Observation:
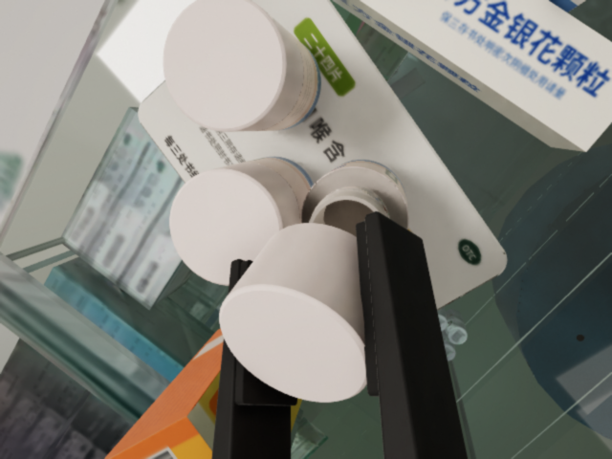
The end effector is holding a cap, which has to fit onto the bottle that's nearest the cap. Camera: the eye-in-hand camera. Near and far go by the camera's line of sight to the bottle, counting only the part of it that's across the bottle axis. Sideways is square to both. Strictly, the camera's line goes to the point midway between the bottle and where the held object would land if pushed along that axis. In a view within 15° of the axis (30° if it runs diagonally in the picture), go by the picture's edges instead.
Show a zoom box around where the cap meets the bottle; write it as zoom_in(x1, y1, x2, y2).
zoom_in(220, 110, 470, 360)
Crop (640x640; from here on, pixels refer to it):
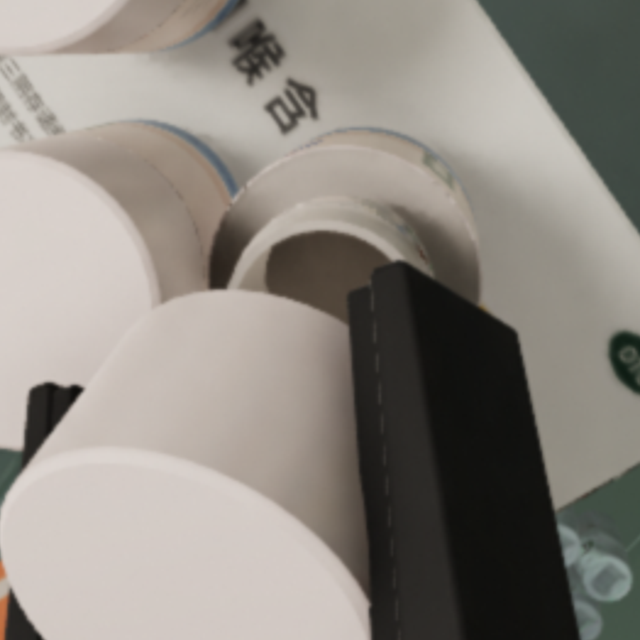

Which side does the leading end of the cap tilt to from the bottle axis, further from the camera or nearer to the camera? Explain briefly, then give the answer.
Leading end at (271,438)
20 mm back along its center line: (203,566)
If it were straight, that would be at (239,507)
The difference has a component of 77.3 px further from the camera
At about 9.25 px/mm, that's 77.3 / 9.25 = 8.4 mm
Its rear end leans asin(8.4 / 20) = 25° that way, so its leading end points nearer to the camera
Answer: Nearer

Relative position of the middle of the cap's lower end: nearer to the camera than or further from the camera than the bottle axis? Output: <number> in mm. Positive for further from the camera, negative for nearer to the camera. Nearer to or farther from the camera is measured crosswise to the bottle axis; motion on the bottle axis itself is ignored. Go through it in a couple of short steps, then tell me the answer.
Leading end at (271,438), bottle at (323,322)
Gap along the axis ≈ 18.5 mm
Pushed straight on, it lands at (293,390)
Its miss has a component of 74.0 px further from the camera
Scale that way ≈ 7.52 px/mm
Offset = 74.0 / 7.52 = 9.8 mm
Answer: +9.8
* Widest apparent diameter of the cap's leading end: 360 px
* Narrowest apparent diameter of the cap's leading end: 249 px
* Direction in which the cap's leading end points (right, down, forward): [0.37, -0.55, 0.75]
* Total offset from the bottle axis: 9.8 mm
